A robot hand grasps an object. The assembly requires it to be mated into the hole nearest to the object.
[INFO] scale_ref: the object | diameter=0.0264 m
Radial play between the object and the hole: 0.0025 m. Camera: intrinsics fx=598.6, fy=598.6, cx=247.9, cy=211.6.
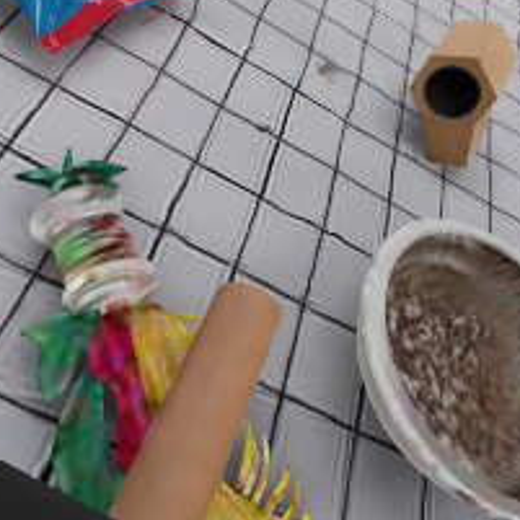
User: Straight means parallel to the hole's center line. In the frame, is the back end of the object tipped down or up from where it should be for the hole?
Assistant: down

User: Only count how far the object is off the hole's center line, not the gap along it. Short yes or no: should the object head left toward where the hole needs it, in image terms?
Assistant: No

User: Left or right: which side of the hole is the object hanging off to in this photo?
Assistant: left

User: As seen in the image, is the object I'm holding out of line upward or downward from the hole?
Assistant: upward

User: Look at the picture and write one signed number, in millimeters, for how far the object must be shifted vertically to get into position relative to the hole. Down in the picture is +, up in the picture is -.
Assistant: +5.3 mm

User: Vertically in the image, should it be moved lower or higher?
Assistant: Lower

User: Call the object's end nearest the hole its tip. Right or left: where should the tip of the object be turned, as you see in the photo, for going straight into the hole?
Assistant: right

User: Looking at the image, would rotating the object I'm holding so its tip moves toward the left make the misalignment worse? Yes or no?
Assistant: Yes

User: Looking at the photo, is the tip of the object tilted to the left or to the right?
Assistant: To the left.
